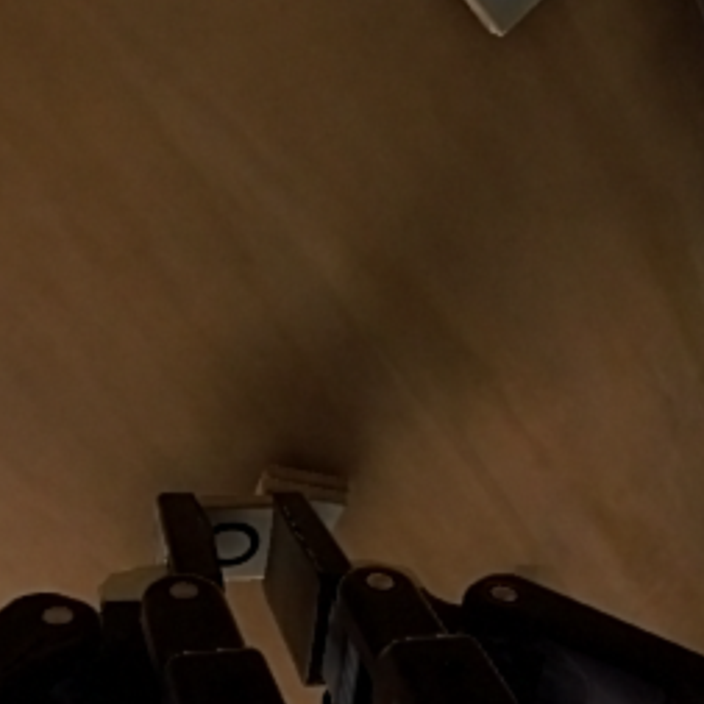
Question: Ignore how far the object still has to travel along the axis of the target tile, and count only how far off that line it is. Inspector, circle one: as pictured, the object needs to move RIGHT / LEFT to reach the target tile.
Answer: Right
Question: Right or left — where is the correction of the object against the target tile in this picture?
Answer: Right
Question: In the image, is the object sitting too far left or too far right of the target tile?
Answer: Left
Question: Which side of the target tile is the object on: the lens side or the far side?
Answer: the lens side
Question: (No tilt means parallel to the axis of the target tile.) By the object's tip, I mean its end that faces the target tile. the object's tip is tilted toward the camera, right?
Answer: no
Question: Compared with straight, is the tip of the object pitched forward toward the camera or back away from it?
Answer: The tip is pitched back away from the camera.
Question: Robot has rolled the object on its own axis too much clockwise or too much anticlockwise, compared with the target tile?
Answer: anticlockwise
